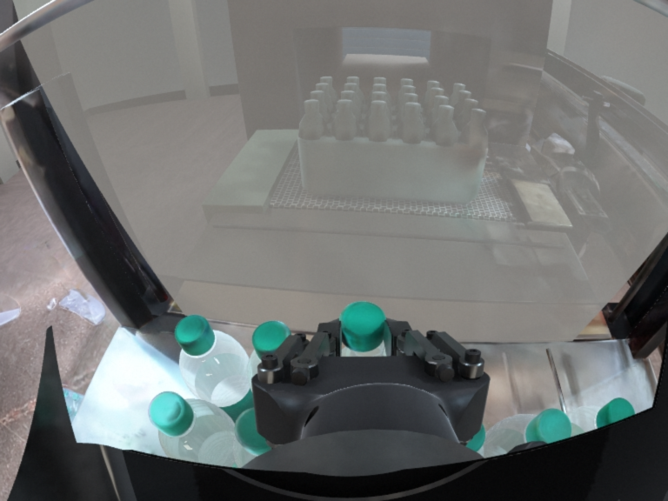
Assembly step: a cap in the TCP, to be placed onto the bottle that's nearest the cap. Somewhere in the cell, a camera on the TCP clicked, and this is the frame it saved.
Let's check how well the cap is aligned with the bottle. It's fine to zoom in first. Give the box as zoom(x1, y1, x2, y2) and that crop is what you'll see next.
zoom(320, 310, 420, 410)
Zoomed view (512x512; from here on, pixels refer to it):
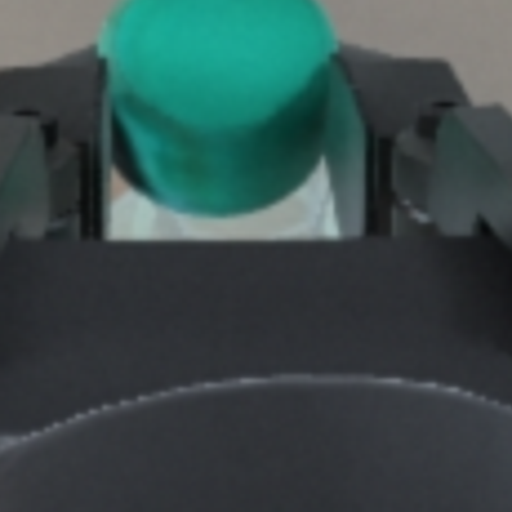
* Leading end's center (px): (215, 120)
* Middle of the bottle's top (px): (243, 176)
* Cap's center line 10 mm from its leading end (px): (217, 77)
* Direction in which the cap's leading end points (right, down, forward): [0.04, 0.74, 0.67]
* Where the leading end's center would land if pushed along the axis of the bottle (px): (211, 194)
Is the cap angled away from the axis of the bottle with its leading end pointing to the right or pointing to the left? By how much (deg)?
0 deg
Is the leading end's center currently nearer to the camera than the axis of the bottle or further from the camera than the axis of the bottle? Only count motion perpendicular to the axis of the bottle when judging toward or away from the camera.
Nearer
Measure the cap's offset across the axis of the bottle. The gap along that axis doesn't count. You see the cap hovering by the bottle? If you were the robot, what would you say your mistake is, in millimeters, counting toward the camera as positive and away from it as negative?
+3.3 mm
